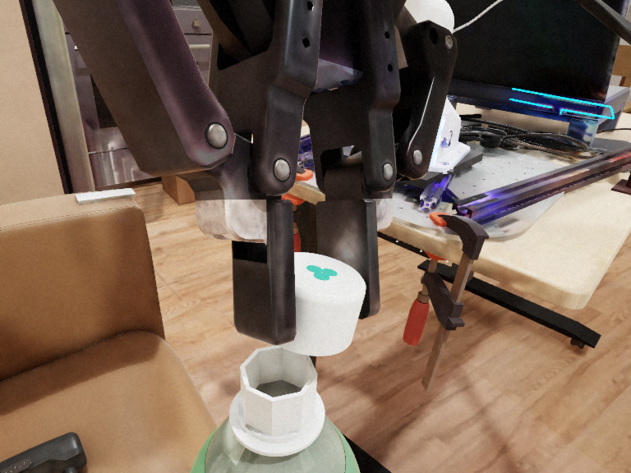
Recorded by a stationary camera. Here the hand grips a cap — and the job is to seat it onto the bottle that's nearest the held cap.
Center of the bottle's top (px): (278, 370)
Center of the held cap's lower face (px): (305, 326)
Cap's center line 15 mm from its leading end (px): (315, 283)
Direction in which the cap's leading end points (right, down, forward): [-0.21, 0.92, 0.34]
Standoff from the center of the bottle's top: 14.4 mm
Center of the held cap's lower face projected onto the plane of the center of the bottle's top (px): (303, 360)
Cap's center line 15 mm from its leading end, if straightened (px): (307, 286)

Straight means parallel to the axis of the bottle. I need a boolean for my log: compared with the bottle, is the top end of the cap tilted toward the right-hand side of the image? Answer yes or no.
yes

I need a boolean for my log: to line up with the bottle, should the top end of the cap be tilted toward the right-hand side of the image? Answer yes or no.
no

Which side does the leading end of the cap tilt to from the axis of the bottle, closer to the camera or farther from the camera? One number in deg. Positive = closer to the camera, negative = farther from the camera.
8

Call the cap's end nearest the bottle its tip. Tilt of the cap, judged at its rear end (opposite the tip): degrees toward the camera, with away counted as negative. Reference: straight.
-8°

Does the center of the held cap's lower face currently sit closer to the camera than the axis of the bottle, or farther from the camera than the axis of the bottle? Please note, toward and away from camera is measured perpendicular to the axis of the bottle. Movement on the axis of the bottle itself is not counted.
Farther

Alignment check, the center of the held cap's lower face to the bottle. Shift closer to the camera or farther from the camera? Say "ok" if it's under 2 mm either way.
Closer

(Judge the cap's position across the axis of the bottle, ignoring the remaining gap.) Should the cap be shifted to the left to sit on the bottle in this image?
Yes

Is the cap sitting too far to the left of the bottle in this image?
No
